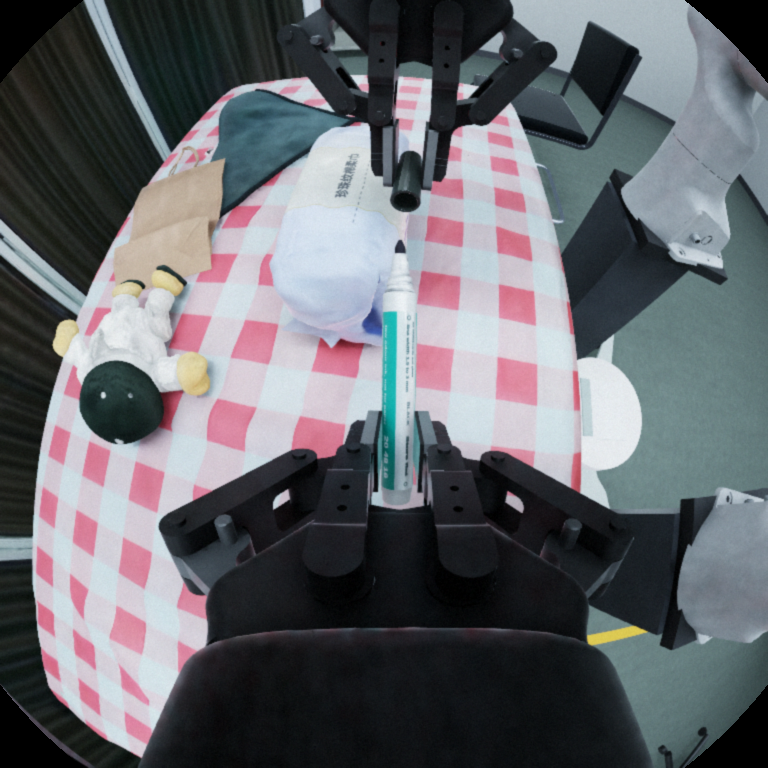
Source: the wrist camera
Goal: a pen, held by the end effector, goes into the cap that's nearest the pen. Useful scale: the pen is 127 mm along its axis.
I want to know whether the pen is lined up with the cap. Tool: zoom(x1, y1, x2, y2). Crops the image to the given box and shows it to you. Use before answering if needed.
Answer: zoom(330, 150, 490, 310)
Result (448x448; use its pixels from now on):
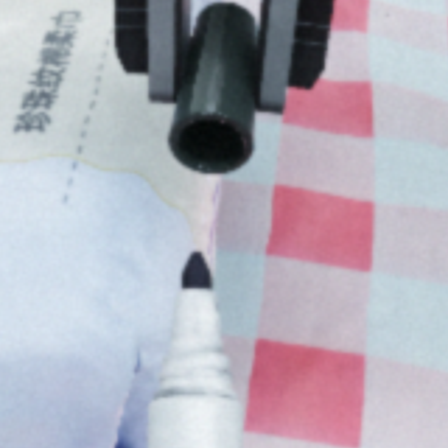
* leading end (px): (196, 252)
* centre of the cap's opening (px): (210, 145)
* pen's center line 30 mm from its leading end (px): (195, 423)
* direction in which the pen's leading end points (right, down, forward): [0.01, -0.99, -0.10]
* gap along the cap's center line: 30.7 mm
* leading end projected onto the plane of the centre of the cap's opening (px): (210, 138)
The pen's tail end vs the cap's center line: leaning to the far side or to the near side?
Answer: far side
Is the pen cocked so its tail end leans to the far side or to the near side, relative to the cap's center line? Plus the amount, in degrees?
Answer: far side, 24 degrees
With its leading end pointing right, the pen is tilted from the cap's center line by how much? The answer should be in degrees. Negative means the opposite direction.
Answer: -6
